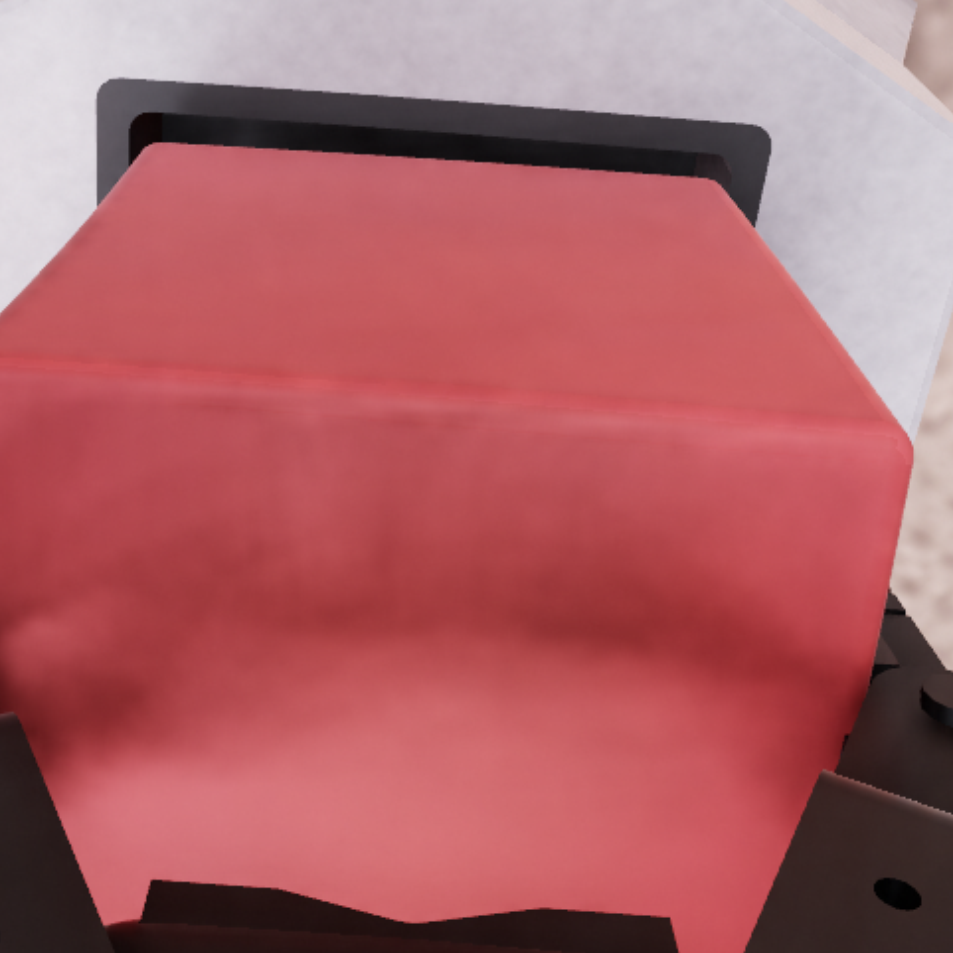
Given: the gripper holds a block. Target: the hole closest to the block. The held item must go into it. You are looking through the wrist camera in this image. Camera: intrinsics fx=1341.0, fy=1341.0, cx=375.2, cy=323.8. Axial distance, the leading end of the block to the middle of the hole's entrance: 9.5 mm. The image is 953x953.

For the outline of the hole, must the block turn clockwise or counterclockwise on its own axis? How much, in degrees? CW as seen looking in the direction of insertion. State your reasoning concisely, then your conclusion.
Across its leading end, its midline runs from (137, 402) to (681, 440)
Matched to the hole, that would run from (137, 401) to (681, 441)
So it's rolled about 0°
Answer: 0°
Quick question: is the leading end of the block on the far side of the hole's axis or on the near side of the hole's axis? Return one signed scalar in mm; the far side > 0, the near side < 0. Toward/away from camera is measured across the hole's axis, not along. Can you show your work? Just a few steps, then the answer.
Leading end at (409, 421), hole at (405, 396)
Gap along the axis ≈ 9.5 mm
Pushed straight in, it lands at (411, 385)
Its miss has a component of 11.4 px to the near side
Scale that way ≈ 6.32 px/mm
Offset = 11.4 / 6.32 = 1.8 mm
Answer: -1.8
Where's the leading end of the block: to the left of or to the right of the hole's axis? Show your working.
Leading end at (409, 421), hole at (405, 396)
Gap along the axis ≈ 9.5 mm
Pushed straight in, it lands at (411, 385)
Its miss has a component of 5.1 px right
Scale that way ≈ 7.3 px/mm
Offset = 5.1 / 7.3 = 0.7 mm
Answer: Right
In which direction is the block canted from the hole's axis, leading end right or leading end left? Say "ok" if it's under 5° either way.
ok
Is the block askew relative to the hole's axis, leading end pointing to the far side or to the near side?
Far side
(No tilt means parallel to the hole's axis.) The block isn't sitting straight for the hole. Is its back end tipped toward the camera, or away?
Toward
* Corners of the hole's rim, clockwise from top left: (123, 107), (735, 154), (641, 636), (136, 594)
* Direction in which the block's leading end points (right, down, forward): [0.04, -0.36, 0.93]
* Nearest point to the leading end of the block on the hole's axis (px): (403, 432)
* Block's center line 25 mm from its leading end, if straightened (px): (402, 535)
